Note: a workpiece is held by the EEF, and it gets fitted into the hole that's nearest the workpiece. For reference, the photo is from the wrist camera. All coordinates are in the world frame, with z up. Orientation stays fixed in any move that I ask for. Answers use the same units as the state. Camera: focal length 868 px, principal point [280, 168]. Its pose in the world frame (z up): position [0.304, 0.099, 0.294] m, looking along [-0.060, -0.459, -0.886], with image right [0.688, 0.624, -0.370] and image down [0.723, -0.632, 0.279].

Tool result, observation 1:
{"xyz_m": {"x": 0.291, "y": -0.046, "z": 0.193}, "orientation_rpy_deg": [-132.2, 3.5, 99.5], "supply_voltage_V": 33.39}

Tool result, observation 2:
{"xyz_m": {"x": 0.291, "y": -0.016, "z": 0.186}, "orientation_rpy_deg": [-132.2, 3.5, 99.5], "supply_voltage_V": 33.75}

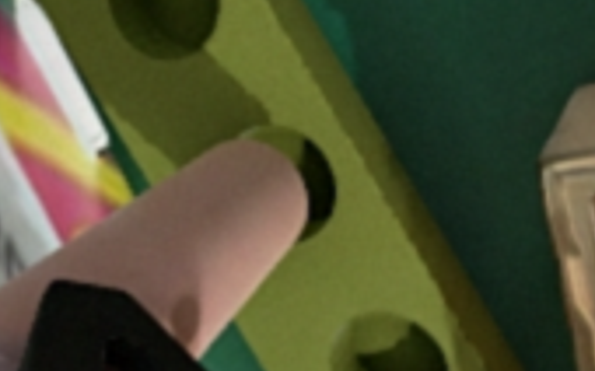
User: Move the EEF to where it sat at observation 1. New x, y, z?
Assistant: {"x": 0.291, "y": -0.046, "z": 0.193}
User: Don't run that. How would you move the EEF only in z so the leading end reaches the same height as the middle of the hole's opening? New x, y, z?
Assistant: {"x": 0.291, "y": -0.016, "z": 0.168}
